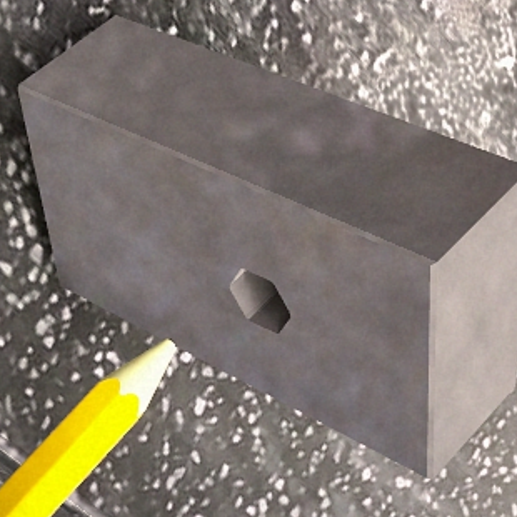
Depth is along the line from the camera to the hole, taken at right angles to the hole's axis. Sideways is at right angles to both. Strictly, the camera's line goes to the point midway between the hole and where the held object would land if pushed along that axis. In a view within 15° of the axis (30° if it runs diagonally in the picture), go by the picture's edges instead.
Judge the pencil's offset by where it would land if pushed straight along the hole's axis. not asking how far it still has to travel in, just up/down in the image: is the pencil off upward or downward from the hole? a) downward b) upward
b

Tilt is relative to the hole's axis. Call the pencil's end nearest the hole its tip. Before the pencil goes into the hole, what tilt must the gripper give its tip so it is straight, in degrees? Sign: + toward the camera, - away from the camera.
-8°

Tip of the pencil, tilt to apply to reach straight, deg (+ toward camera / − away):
-8°

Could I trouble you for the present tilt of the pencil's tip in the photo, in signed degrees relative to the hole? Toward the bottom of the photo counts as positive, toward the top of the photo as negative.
-5°

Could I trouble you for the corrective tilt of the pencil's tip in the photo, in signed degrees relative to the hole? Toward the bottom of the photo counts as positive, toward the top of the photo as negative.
+5°
